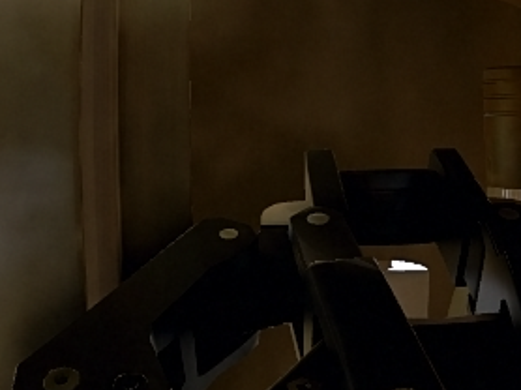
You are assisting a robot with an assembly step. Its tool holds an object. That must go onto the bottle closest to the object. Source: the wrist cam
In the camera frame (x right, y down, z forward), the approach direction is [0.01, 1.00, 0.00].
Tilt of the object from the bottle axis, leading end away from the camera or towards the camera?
towards
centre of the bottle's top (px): (382, 271)
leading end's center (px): (384, 242)
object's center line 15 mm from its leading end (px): (384, 186)
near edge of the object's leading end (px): (384, 246)
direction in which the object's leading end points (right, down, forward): [0.00, 0.99, -0.14]
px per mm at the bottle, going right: 3.7
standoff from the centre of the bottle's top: 8.2 mm
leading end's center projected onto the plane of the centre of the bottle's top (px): (384, 271)
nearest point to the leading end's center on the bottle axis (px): (383, 242)
